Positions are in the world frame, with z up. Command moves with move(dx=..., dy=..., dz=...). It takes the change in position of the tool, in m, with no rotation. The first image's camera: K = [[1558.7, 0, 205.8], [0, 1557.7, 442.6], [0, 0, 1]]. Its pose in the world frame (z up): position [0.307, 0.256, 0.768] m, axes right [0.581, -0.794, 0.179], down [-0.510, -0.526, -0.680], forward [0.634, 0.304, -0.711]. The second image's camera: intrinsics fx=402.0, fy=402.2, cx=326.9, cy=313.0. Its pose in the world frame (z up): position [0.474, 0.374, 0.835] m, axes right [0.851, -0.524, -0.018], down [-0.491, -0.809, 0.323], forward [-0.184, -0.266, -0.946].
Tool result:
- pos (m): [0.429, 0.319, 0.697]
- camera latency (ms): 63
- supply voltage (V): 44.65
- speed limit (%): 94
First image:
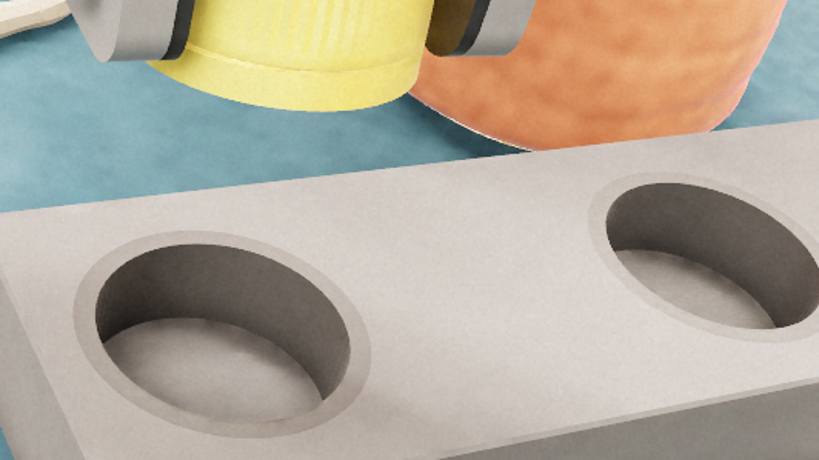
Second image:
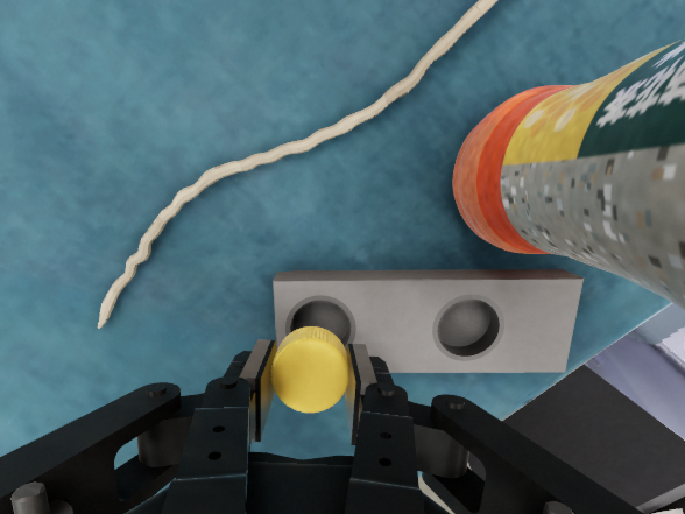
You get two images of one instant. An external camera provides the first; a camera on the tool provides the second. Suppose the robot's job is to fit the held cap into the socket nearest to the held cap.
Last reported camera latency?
63 ms

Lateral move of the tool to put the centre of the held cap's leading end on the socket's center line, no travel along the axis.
move(dx=0.002, dy=-0.002, dz=0.000)

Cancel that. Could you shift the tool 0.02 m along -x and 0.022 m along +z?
move(dx=-0.020, dy=0.000, dz=0.022)
